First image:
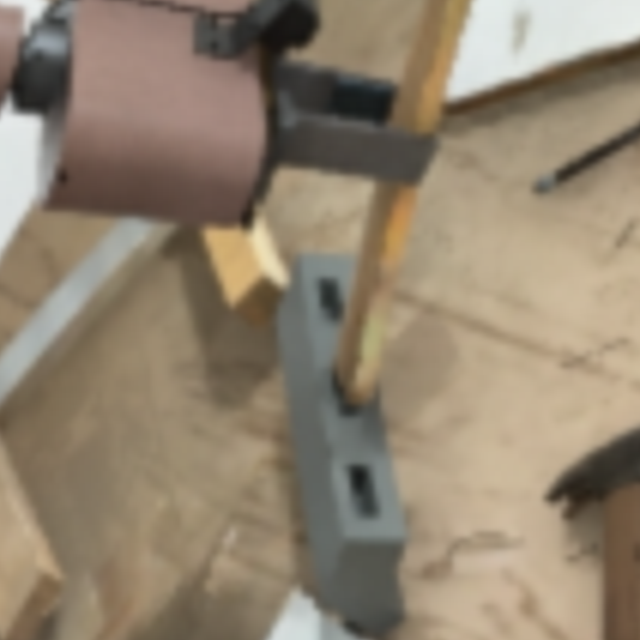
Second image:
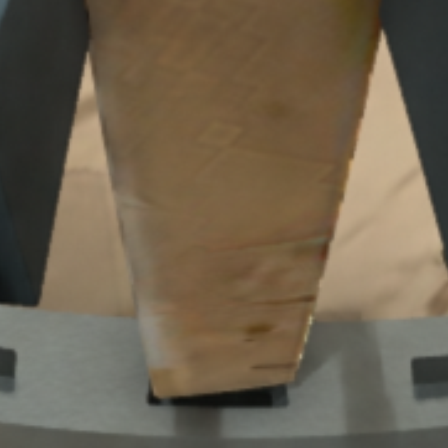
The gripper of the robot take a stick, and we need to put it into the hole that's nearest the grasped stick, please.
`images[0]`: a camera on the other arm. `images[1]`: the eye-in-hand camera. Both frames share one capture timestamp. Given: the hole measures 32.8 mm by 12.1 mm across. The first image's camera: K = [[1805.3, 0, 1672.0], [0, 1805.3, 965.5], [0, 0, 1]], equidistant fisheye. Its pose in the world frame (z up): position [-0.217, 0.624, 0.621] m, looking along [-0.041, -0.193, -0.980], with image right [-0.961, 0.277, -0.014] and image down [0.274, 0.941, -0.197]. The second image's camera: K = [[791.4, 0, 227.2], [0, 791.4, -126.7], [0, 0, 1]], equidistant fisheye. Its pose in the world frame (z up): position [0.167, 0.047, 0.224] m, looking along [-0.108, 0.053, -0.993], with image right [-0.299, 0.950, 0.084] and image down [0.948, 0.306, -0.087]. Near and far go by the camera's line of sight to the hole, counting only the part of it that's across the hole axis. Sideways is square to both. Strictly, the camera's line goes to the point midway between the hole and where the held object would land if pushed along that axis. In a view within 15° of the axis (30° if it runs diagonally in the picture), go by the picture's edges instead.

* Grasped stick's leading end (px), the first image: (351, 383)
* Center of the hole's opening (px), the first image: (345, 391)
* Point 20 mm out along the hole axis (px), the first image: (357, 359)
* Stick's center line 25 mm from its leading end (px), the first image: (360, 340)
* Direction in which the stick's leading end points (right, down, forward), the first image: [-0.59, 0.58, 0.57]
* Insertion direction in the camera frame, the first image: [-0.70, 0.51, 0.49]
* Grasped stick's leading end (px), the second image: (222, 369)
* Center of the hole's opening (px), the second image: (217, 384)
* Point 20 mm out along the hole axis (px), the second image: (226, 349)
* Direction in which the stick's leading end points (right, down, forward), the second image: [-0.01, 0.80, 0.59]
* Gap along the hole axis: 5 mm
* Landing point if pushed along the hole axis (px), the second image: (220, 379)
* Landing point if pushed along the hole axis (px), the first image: (348, 392)
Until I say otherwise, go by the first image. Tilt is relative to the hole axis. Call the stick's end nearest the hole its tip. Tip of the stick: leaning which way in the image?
Right
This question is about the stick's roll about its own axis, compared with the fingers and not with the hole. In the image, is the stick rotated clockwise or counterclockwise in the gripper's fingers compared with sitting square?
counterclockwise
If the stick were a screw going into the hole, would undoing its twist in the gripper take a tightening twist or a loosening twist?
It would take a tightening twist of 7 degrees.
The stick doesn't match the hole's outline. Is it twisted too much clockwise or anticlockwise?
anticlockwise
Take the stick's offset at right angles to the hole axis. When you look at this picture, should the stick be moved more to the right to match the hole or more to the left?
left
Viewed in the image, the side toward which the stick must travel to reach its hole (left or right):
Left
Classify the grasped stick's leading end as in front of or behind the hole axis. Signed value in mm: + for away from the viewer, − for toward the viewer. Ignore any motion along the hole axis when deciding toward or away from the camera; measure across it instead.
0
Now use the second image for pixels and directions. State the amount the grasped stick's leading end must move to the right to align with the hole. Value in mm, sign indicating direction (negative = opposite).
0
